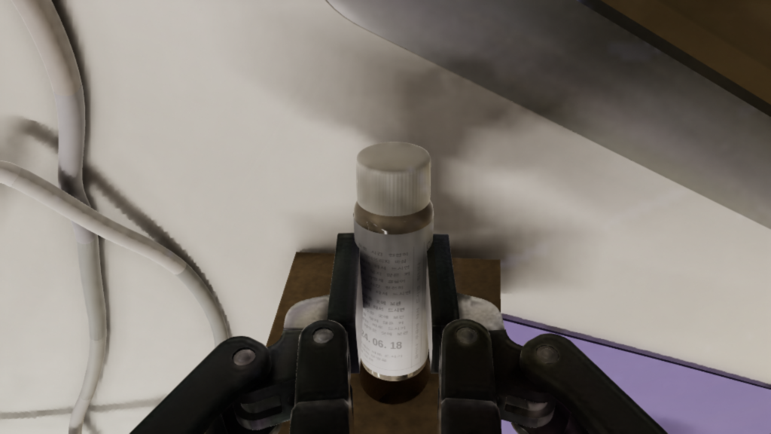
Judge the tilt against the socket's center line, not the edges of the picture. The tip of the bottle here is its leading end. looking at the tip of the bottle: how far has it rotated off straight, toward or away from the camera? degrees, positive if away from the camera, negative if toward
-14°

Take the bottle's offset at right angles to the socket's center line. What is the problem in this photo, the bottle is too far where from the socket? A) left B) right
B

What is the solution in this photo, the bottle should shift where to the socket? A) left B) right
A

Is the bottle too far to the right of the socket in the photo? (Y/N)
Y

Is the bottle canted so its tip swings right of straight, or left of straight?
Left

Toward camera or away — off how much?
1.8 mm away from the camera.

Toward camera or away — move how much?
1.8 mm toward the camera.

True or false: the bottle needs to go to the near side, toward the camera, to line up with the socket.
True
